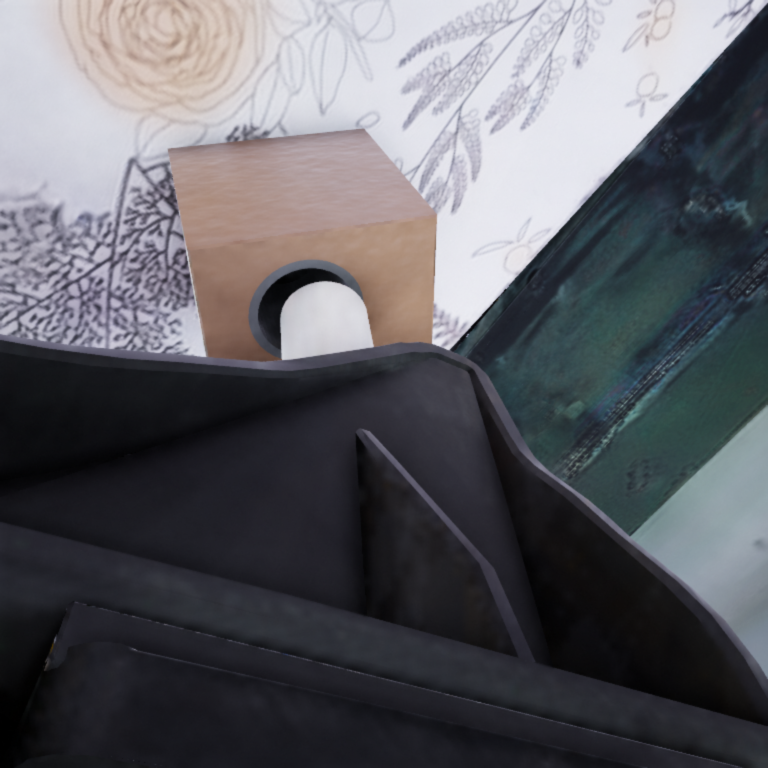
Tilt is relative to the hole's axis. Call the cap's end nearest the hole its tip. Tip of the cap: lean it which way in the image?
Left

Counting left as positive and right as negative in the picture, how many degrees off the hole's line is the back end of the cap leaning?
9.8°

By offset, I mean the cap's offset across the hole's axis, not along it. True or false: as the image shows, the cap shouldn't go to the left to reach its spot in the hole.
False
